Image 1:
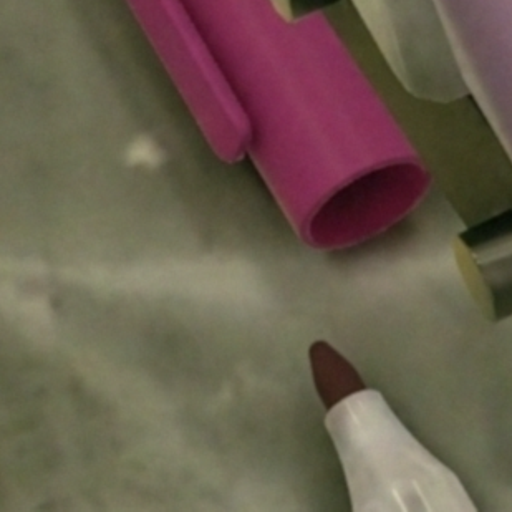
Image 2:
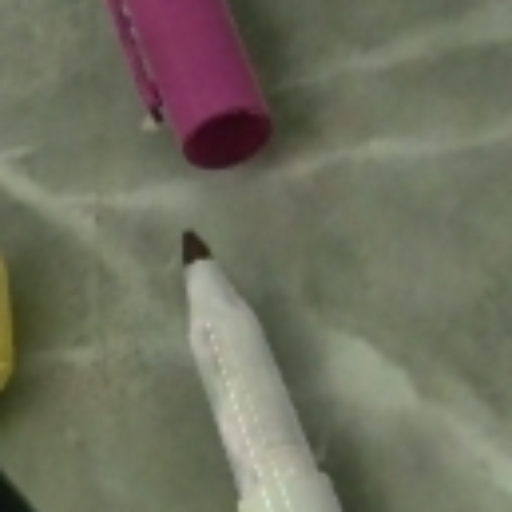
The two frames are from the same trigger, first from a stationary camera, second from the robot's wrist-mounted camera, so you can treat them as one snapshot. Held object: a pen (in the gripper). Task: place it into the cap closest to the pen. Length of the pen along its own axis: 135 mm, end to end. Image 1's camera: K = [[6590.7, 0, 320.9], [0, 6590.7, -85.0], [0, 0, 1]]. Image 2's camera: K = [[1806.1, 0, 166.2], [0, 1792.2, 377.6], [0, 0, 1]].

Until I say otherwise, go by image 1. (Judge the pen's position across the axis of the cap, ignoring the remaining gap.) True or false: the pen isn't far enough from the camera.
True
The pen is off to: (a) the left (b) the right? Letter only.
a
